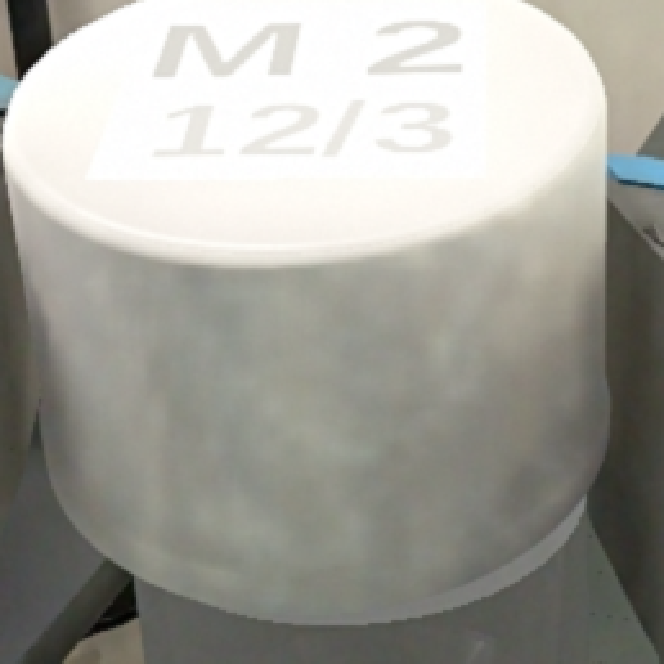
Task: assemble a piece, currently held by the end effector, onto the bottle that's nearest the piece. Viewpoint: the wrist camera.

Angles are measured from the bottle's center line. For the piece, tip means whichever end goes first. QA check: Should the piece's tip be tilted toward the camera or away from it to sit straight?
The tip should be tilted 11° toward the camera.
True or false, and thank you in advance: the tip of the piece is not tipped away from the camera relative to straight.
False
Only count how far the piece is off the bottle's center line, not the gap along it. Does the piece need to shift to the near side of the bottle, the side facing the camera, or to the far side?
far
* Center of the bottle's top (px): (356, 488)
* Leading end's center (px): (327, 406)
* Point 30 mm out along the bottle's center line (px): (328, 116)
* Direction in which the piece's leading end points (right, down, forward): [0.05, 0.86, 0.51]
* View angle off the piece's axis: 51 degrees
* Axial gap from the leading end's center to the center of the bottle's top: 8.2 mm
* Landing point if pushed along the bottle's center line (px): (335, 503)
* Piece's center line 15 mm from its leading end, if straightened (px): (312, 217)
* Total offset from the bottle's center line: 2.5 mm
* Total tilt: 11 degrees
